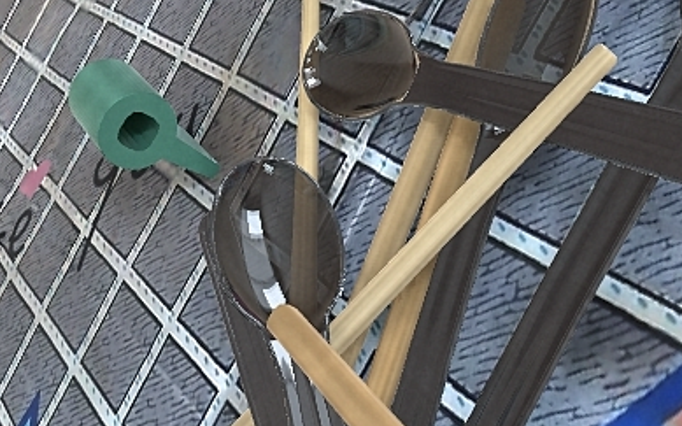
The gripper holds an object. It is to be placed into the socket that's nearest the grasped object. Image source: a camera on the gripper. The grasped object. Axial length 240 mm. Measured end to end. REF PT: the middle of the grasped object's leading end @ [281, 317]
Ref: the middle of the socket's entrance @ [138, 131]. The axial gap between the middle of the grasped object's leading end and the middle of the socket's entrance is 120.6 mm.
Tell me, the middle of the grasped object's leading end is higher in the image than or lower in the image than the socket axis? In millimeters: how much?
Higher, 2 mm
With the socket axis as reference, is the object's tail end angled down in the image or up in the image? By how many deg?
Up, 4°
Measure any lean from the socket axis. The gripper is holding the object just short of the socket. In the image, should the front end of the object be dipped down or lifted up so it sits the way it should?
up
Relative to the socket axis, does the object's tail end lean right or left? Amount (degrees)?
Left, 2°
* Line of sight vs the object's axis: 37°
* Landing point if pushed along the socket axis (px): [122, 128]
